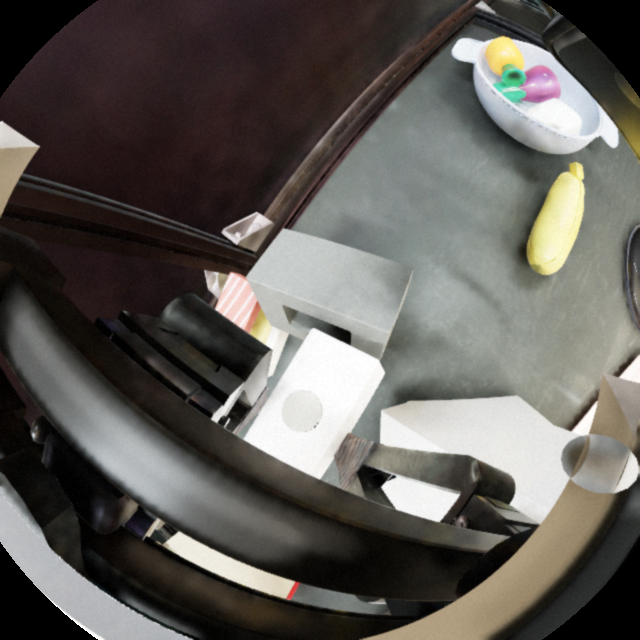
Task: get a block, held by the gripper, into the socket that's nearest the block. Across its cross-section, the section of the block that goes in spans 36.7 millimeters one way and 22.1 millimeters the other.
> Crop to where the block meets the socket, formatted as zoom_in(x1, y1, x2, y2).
zoom_in(230, 280, 480, 530)
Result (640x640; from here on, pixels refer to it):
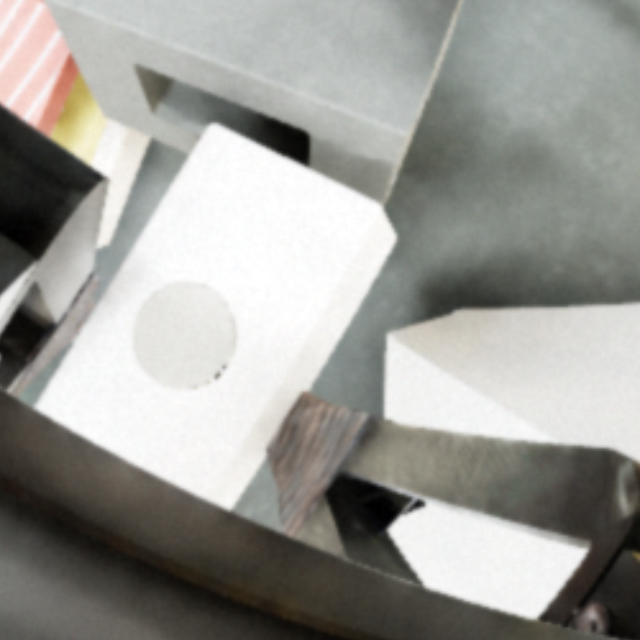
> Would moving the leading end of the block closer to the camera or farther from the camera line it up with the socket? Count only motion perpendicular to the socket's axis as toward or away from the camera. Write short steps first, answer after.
Leading end at (307, 178), socket at (223, 123)
Gap along the axis ≈ 5.7 mm
Pushed straight in, it lands at (319, 152)
Its miss has a component of 17.3 px closer to the camera
Scale that way ≈ 1.91 px/mm
Offset = 17.3 / 1.91 = 9.1 mm
Answer: Farther
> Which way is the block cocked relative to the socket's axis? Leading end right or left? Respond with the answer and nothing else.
Right
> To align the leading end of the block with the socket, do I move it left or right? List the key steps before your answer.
Leading end at (307, 178), socket at (223, 123)
Gap along the axis ≈ 5.7 mm
Pushed straight in, it lands at (319, 152)
Its miss has a component of 99.2 px right
Scale that way ≈ 5.11 px/mm
Offset = 99.2 / 5.11 = 19.4 mm
Answer: Left
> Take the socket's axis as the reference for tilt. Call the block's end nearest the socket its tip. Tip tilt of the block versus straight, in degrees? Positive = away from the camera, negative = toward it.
-11°
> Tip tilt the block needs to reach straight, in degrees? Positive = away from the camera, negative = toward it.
+11°
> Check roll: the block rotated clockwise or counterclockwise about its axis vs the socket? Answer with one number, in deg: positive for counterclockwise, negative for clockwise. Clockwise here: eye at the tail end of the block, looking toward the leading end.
13
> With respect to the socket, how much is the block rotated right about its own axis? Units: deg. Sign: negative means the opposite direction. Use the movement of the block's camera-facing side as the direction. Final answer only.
-13
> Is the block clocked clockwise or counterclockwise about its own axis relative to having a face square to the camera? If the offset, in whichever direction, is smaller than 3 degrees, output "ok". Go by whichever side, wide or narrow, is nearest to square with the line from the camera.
Counterclockwise
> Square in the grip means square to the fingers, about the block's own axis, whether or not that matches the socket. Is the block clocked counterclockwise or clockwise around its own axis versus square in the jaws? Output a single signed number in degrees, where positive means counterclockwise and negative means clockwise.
34
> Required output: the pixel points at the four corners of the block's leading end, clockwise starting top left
(209, 118), (384, 203), (400, 235), (248, 158)
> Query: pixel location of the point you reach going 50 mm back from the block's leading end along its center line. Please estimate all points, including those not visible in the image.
(167, 407)
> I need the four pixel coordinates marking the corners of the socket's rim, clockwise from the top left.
(131, 61), (310, 133), (308, 180), (152, 115)
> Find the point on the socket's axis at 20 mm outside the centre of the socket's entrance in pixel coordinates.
(176, 208)
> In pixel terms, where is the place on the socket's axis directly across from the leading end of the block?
(210, 147)
